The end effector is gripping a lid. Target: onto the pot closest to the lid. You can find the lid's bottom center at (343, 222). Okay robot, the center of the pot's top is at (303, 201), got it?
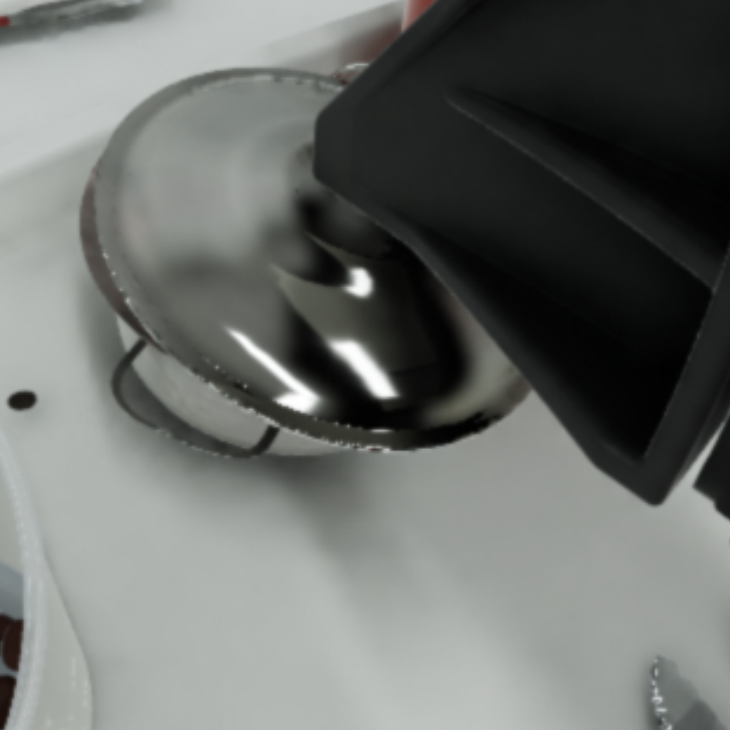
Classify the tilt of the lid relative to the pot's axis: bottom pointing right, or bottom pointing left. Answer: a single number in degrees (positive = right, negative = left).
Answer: -14
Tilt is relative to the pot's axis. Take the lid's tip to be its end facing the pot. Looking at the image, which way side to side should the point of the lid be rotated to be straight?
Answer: Right
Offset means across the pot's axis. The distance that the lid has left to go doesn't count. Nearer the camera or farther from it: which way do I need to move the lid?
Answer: Farther from it.
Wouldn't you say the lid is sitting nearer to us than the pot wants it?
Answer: Yes
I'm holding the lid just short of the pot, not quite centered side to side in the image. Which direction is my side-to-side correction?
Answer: Leftward.
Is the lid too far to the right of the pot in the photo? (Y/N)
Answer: Y
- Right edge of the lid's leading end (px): (551, 295)
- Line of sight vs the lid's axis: 49 degrees
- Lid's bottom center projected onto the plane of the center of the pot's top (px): (334, 276)
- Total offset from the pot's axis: 22 mm
